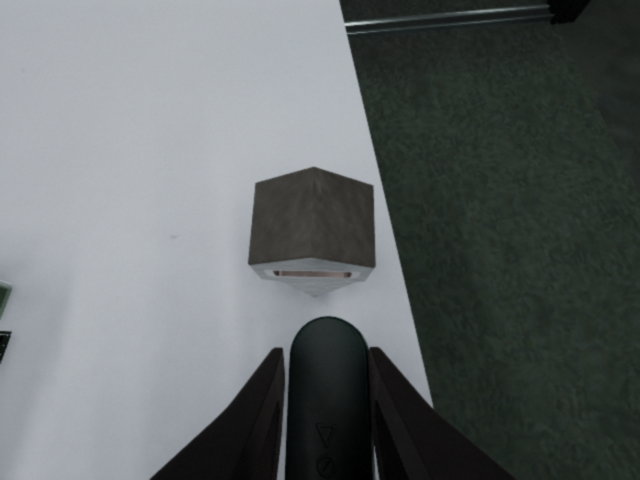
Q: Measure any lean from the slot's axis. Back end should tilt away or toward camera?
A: away
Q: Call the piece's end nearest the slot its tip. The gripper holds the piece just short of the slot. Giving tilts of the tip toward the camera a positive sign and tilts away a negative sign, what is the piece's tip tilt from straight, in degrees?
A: -2°
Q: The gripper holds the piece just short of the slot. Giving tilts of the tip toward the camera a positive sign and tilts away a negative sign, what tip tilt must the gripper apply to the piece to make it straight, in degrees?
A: +2°
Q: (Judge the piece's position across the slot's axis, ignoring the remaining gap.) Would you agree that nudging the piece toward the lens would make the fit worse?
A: No
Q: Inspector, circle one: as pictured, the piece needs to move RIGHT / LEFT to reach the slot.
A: Left
